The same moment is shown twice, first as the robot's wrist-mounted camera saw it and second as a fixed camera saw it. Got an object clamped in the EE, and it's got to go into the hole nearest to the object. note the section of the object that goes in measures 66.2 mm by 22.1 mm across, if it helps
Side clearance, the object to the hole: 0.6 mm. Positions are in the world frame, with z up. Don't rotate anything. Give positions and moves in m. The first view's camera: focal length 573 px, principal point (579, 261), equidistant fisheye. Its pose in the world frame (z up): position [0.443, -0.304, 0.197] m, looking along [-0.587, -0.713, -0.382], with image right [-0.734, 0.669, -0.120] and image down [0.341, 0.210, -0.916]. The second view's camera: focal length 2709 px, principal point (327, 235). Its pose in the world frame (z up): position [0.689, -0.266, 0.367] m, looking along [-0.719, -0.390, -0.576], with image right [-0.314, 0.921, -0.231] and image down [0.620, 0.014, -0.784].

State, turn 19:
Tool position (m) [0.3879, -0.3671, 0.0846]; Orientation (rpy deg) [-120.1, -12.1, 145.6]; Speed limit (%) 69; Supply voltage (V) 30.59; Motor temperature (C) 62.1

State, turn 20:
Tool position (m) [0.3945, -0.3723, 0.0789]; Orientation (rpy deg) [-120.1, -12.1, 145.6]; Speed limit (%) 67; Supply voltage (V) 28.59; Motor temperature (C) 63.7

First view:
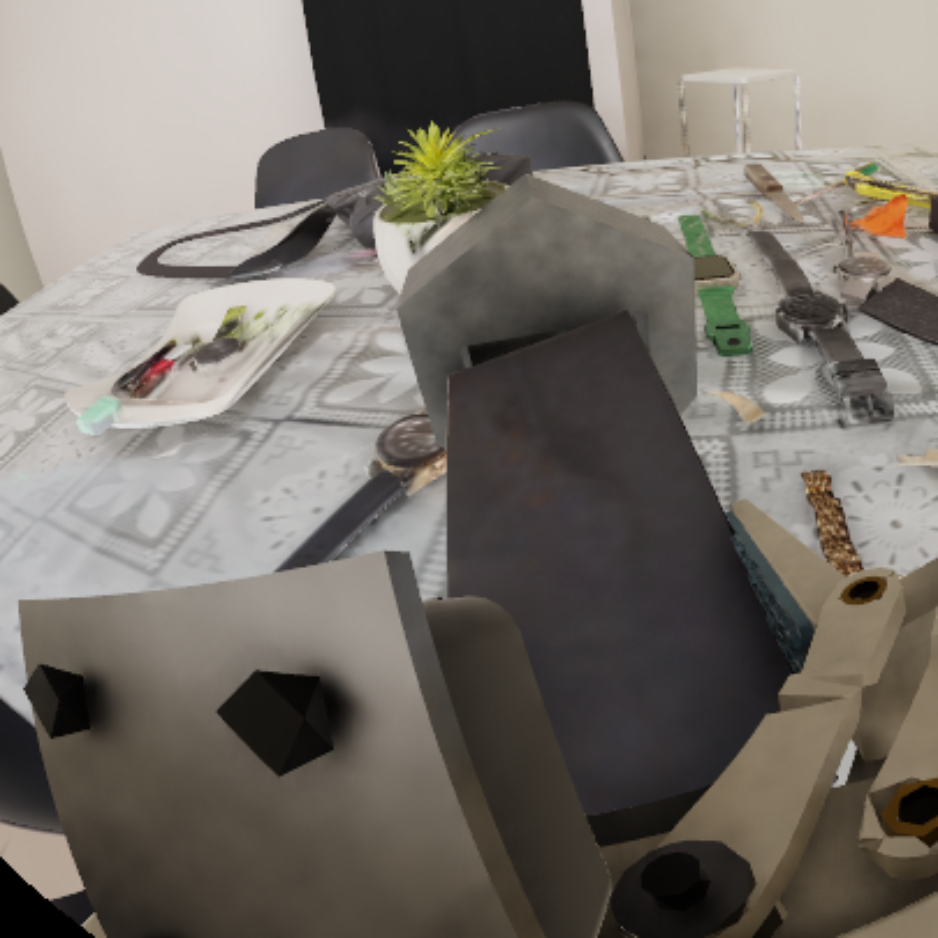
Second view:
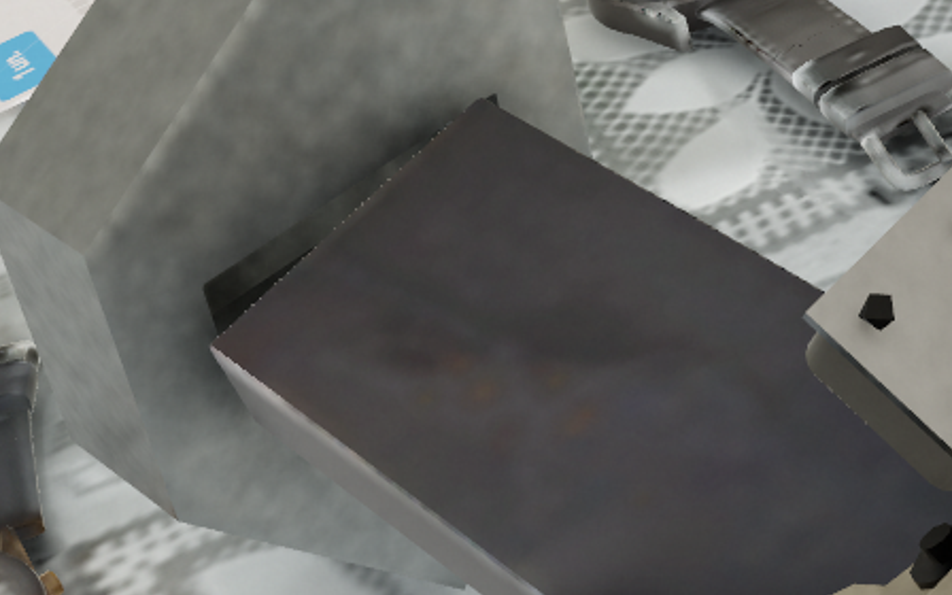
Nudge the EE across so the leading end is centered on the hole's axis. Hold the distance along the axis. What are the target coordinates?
[0.3905, -0.3697, 0.0771]
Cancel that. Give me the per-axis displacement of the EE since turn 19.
[0.0066, -0.0052, -0.0057]
